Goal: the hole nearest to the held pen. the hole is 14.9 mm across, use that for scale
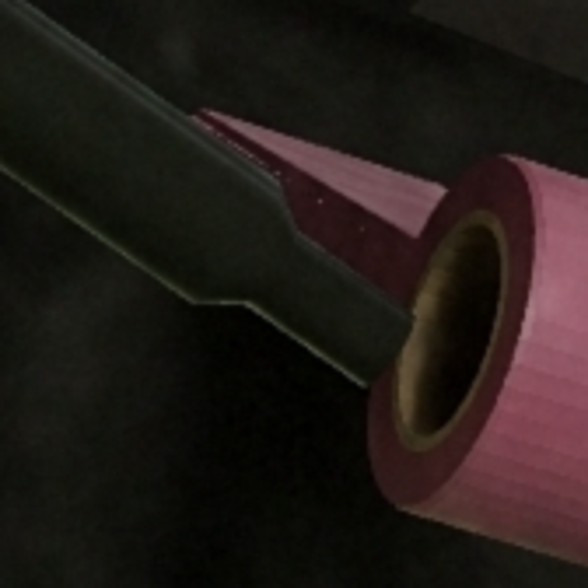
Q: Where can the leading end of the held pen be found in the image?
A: [388, 349]

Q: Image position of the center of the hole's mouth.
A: [449, 330]

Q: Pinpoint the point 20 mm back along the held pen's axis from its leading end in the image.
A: [151, 182]

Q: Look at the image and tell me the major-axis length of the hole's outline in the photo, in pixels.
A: 224

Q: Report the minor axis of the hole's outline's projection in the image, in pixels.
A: 82

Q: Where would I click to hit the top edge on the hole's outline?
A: [482, 223]

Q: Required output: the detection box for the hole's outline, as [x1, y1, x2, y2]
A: [399, 223, 501, 437]

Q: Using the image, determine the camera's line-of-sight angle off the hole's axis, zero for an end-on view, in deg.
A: 68

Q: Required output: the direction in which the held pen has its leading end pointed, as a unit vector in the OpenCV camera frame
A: [0.80, 0.57, 0.19]

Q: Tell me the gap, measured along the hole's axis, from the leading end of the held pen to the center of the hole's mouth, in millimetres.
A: 3

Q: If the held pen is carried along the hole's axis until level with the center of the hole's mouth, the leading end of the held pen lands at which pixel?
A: [422, 360]

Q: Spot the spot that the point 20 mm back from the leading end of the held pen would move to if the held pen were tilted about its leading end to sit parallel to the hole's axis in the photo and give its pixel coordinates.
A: [119, 266]

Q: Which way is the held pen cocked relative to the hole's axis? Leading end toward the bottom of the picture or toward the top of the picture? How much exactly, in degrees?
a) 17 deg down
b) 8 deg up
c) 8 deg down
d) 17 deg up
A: a

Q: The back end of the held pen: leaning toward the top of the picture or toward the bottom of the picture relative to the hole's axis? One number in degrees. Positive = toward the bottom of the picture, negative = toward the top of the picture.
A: -17

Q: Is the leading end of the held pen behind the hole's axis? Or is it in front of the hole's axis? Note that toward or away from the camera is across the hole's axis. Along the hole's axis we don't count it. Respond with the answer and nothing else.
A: Behind

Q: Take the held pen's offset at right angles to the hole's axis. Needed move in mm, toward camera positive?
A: 3 mm

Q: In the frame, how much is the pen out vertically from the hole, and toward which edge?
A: 2 mm, toward the bottom edge

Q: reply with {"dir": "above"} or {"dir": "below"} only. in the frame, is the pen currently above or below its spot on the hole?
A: {"dir": "below"}

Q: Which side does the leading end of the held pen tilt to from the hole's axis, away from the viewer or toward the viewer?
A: Toward

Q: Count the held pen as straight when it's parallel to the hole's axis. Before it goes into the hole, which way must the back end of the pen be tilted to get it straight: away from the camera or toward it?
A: The back end must be tilted 6° toward the camera.
